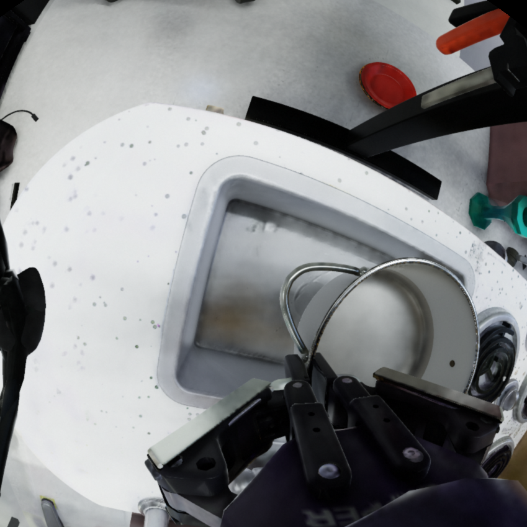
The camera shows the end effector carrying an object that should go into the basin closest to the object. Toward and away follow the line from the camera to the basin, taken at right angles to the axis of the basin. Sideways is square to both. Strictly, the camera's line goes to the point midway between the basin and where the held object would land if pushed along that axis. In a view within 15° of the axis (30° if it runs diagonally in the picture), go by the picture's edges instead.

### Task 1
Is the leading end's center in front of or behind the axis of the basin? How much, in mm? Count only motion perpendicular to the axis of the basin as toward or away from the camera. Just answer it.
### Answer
20.2 mm behind

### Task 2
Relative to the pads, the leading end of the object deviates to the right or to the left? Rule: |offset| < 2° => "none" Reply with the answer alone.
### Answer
Left

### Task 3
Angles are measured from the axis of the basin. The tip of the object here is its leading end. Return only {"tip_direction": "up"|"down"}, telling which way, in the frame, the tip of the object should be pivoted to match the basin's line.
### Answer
{"tip_direction": "up"}

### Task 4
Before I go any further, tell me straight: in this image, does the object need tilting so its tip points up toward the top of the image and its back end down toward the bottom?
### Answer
Yes

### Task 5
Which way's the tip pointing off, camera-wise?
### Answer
Away from the camera.

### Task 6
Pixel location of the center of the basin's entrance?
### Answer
[342, 326]

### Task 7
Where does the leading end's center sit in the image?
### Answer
[363, 343]

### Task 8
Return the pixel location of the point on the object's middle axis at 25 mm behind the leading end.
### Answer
[379, 352]

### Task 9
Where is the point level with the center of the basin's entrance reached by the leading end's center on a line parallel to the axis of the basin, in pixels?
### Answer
[359, 339]

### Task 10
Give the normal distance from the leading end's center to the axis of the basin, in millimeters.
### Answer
20.2
